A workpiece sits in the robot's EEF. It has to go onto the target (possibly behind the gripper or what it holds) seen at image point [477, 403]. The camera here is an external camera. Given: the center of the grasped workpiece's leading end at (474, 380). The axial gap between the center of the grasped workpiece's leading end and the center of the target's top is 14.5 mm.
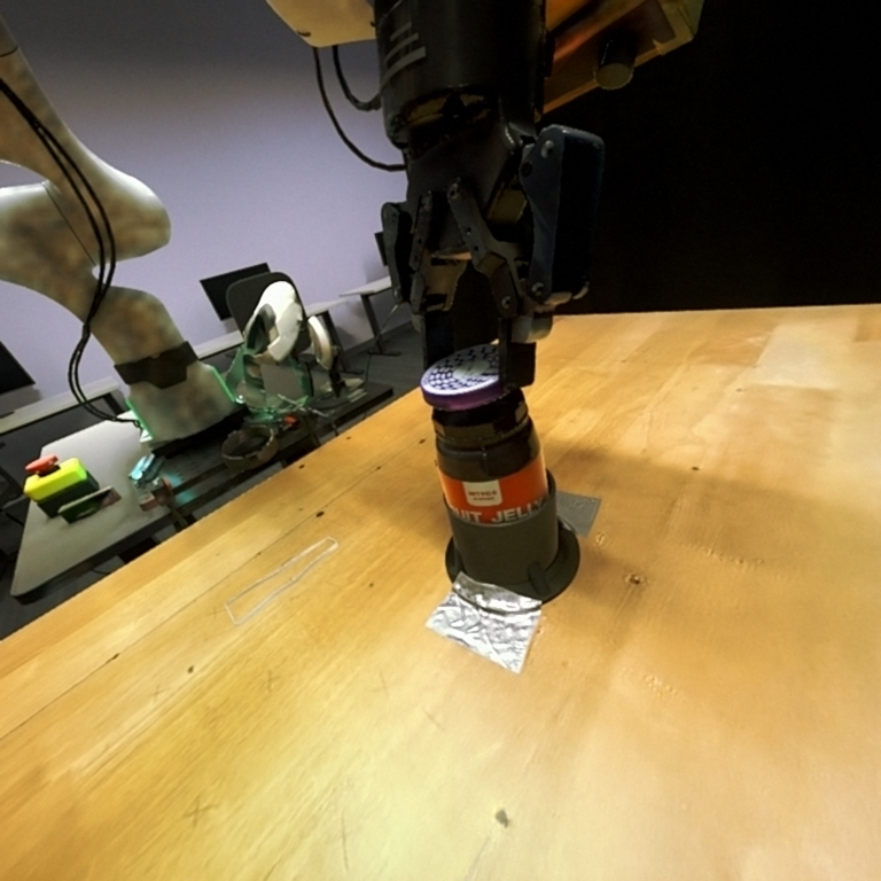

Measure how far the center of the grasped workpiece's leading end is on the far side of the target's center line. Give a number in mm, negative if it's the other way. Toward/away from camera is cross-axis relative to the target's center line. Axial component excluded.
3.1
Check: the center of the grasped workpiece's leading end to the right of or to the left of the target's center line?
right
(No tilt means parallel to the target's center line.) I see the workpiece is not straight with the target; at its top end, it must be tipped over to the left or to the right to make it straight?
It must be tipped to the right.
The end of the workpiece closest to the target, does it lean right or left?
It leans right.
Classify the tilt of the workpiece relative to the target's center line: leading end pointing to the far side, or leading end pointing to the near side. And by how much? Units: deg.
far side, 3 degrees
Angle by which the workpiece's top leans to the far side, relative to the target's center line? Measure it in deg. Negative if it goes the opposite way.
-3
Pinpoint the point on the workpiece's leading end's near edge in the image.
(480, 405)
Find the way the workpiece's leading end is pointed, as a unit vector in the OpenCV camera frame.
[0.31, 0.79, 0.52]
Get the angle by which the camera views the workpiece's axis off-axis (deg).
65 degrees
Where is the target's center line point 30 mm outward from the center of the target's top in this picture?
(467, 358)
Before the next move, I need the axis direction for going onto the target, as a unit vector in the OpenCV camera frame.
[0.24, 0.84, 0.48]
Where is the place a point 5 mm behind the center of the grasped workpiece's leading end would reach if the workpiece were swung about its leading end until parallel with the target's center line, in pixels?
(472, 372)
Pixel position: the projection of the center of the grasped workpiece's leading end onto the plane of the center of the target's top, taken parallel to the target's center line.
(478, 401)
